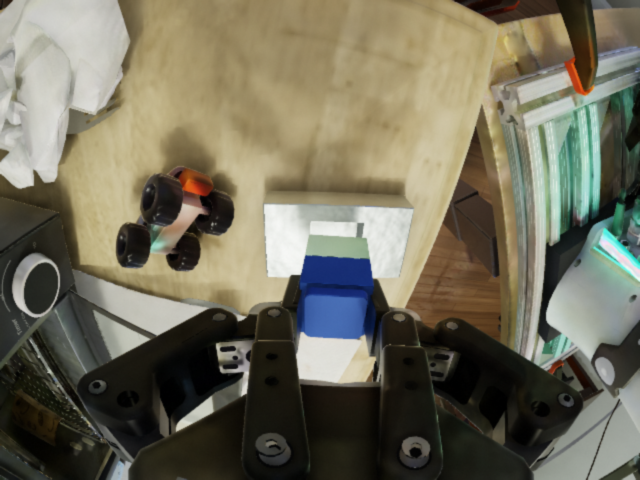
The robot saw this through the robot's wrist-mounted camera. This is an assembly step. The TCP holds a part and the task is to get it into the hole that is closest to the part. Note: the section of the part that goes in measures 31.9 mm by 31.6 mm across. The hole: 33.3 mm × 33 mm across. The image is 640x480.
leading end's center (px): (336, 260)
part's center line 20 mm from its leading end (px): (336, 282)
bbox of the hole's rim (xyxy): [309, 221, 364, 267]
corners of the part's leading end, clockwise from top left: (308, 234), (367, 237), (360, 283), (308, 280)
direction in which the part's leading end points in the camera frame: [0.05, -0.50, 0.87]
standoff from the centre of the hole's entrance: 22 mm
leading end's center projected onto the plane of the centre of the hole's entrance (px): (332, 241)
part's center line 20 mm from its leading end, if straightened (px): (340, 281)

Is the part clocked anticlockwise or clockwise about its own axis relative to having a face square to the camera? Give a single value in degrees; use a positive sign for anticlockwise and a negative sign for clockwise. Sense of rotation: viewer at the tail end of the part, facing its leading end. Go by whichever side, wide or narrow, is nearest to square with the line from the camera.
-3

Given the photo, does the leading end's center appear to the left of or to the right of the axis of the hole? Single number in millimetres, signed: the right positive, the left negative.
-1

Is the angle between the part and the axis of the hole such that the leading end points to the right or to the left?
right

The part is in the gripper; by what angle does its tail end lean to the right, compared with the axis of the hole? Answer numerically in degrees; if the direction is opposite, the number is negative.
-6

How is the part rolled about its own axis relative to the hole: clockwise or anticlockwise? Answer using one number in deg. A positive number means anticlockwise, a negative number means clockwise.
+1

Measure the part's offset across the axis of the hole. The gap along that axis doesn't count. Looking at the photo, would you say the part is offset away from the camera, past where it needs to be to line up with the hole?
No

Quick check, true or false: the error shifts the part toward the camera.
True
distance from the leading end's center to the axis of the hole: 4 mm
